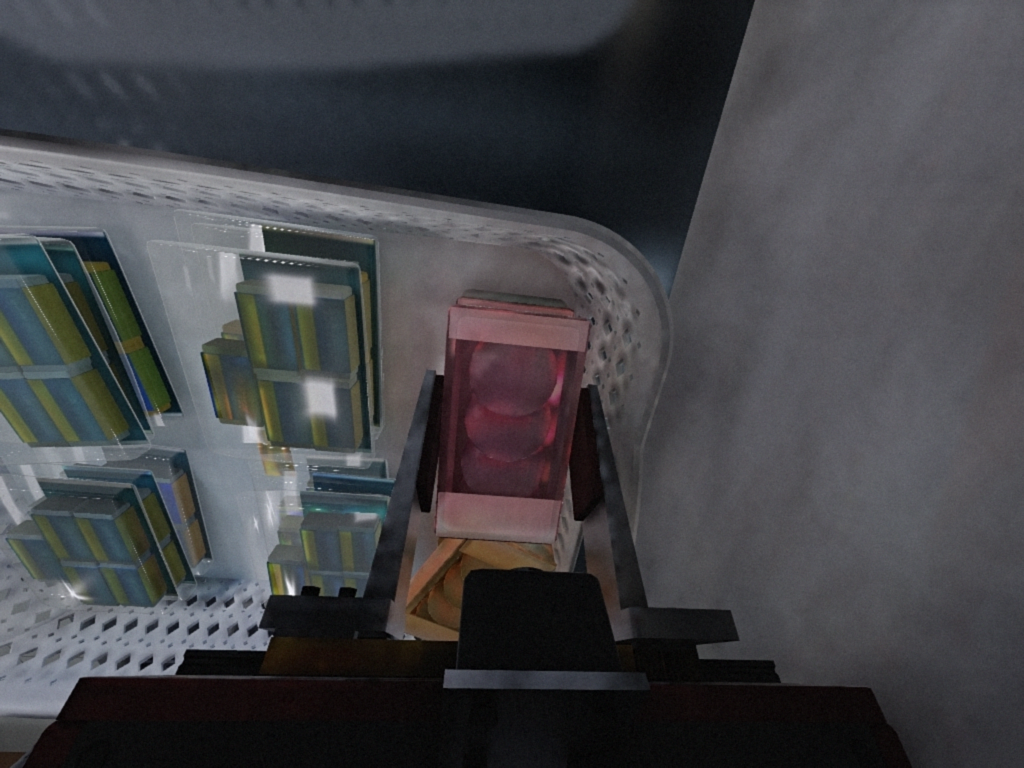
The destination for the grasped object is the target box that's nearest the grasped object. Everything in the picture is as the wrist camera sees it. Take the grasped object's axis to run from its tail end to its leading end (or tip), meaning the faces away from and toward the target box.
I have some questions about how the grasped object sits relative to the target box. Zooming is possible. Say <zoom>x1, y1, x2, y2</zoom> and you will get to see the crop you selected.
<zoom>310, 220, 660, 570</zoom>
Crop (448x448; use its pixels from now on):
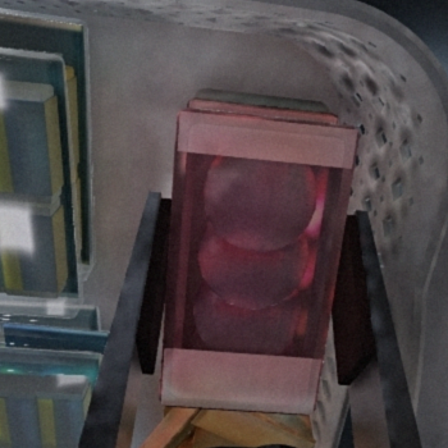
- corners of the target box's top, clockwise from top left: (185, 96), (342, 114), (298, 336), (174, 327)
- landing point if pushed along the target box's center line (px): (250, 231)
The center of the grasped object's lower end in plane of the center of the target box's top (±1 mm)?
no
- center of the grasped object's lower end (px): (250, 251)
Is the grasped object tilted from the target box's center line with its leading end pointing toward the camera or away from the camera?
away
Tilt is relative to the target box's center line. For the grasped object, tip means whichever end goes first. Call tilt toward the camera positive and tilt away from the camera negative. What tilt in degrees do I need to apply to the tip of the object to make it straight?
+11°
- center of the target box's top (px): (249, 231)
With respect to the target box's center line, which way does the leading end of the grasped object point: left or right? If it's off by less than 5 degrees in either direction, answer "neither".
neither
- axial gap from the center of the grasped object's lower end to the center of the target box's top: 14.1 mm
